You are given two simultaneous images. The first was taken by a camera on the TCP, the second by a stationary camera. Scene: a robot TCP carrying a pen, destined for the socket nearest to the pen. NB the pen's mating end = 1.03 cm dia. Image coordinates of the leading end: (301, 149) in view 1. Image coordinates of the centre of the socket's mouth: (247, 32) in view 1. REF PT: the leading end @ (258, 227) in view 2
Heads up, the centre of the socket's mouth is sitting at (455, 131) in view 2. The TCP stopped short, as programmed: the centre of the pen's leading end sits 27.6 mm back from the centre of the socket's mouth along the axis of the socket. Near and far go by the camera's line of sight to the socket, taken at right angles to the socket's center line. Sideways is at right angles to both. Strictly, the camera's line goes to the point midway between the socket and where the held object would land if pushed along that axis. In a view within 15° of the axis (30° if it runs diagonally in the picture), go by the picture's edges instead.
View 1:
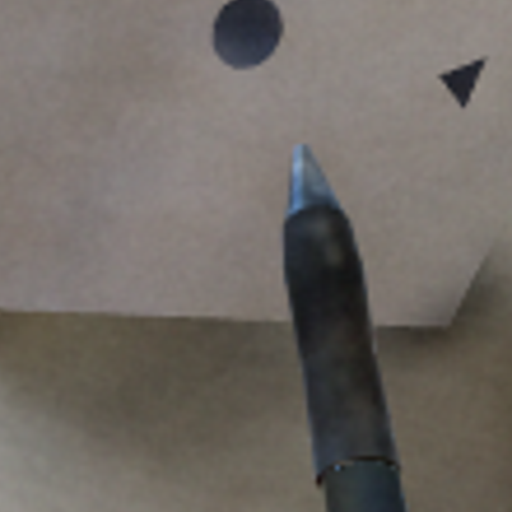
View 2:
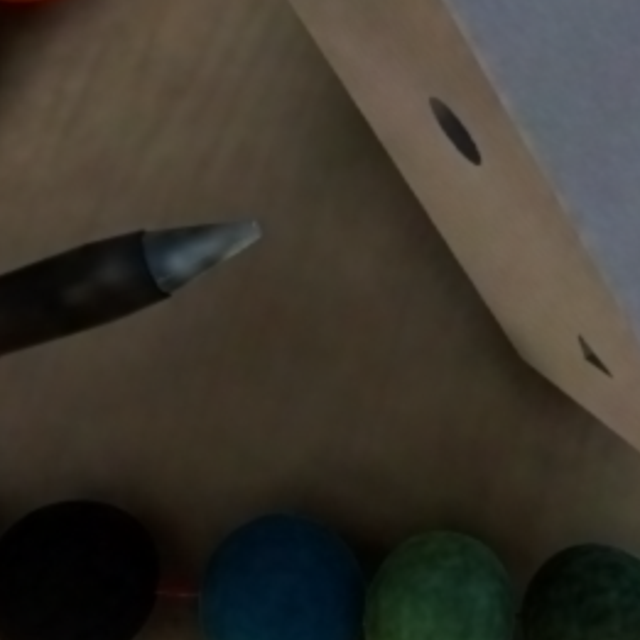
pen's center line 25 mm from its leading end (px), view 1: (331, 304)
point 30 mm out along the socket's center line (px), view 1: (338, 149)
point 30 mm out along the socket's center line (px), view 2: (263, 266)
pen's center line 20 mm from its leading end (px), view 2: (102, 283)
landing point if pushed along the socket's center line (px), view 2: (434, 105)
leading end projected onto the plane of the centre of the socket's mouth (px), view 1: (220, 41)
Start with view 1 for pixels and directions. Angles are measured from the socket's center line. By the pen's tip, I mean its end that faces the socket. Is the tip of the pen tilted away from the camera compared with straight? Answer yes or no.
no
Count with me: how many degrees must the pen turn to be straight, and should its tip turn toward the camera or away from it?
2 degrees, away from the camera.
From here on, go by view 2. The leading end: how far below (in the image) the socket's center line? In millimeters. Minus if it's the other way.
-4.3
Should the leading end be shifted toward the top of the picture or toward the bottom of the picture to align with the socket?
down
